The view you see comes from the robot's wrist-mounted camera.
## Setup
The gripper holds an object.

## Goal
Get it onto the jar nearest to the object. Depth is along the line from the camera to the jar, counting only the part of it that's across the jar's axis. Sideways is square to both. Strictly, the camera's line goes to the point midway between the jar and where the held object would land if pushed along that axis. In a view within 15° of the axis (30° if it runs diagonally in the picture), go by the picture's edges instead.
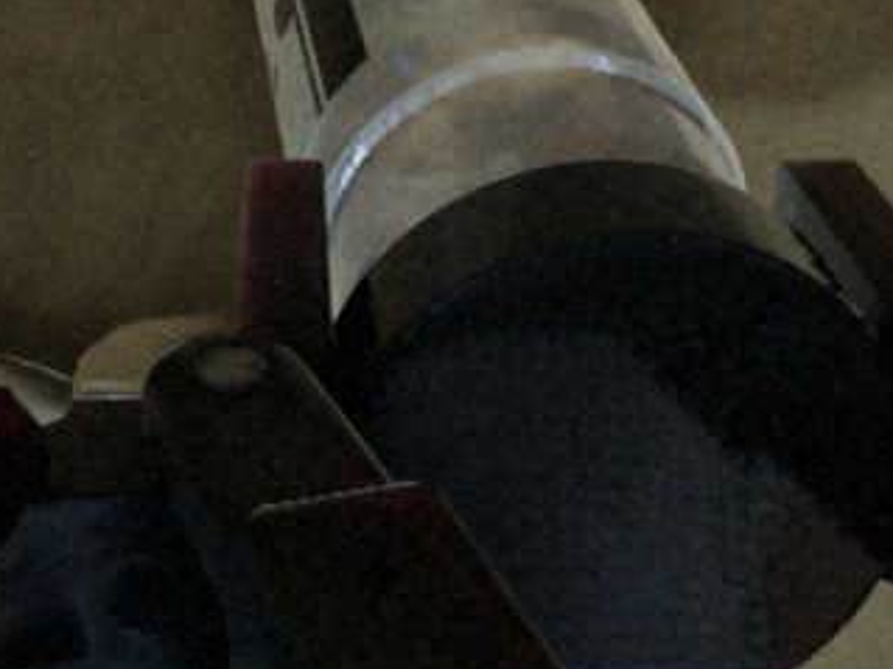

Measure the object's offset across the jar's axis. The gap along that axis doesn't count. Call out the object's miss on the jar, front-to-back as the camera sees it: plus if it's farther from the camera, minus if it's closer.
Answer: -3.2 mm
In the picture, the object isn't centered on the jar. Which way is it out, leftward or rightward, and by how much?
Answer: Leftward, 0.7 mm
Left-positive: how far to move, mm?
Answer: -0.7 mm
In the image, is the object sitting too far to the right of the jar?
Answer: No
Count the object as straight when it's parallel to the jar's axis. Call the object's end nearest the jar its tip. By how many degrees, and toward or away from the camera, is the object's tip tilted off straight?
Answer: 6 degrees, away from the camera.
